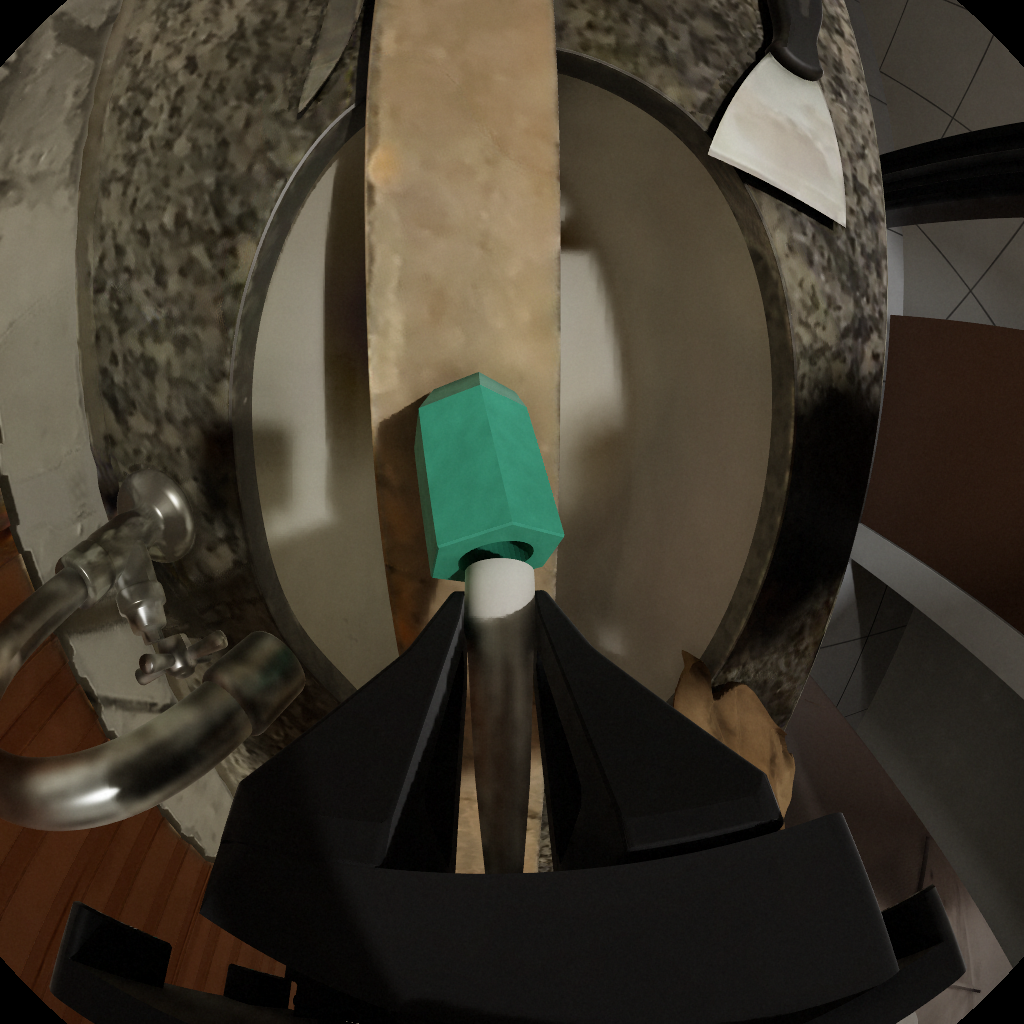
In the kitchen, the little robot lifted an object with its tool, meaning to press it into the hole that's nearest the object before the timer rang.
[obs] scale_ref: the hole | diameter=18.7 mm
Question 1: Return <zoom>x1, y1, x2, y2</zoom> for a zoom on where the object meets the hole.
<zoom>310, 480, 710, 880</zoom>
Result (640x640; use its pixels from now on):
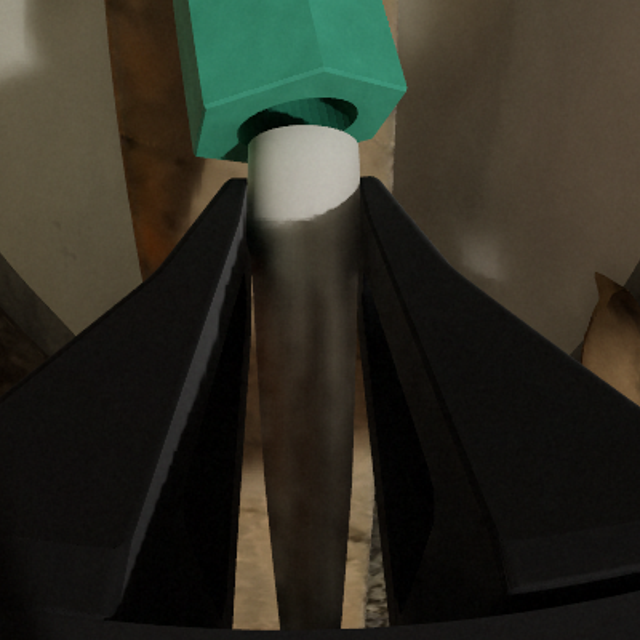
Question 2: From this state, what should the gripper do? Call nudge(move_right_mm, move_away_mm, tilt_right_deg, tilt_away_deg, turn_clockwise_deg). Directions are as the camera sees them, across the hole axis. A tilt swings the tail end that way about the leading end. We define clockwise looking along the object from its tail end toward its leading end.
nudge(-0.1, -2.2, 10, 4, 0)
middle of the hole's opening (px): (297, 125)
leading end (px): (303, 149)
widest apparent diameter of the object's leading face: 111 px
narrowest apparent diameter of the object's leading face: 46 px
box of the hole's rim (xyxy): [236, 97, 357, 150]
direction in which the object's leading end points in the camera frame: [-0.02, -0.85, 0.53]
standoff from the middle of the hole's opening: 3.1 mm
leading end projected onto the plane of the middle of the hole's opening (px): (299, 130)
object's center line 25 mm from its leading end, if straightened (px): (338, 309)
